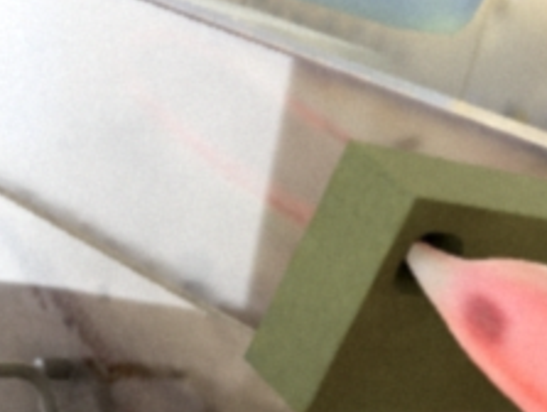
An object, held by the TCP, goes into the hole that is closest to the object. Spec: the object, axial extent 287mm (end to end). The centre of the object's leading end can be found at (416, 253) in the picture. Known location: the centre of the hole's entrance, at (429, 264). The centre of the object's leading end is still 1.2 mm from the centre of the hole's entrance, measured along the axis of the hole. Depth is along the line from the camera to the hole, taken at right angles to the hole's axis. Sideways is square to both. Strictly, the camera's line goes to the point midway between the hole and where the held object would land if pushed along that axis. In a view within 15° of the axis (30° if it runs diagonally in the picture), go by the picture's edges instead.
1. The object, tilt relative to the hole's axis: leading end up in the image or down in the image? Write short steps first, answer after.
Leading end at (416, 253)
20 mm back along its center line: (492, 310)
If it were straight, that would be at (489, 318)
The difference has a component of 7.4 px up in the image
At about 6.07 px/mm, that's 7.4 / 6.07 = 1.2 mm
Its tail end leans asin(1.2 / 20) = 3° that way, so its leading end points down in the image
Answer: down

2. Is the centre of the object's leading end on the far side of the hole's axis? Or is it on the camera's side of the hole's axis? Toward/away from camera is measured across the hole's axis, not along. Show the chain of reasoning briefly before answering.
Leading end at (416, 253), hole at (429, 264)
Gap along the axis ≈ 1.2 mm
Pushed straight in, it lands at (412, 249)
Its miss has a component of 22.5 px towards the camera
Scale that way ≈ 3.43 px/mm
Offset = 22.5 / 3.43 = 6.6 mm
Answer: camera's side
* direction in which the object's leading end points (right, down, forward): [-0.67, -0.52, 0.54]
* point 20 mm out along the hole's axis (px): (500, 328)
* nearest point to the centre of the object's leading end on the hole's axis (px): (433, 268)
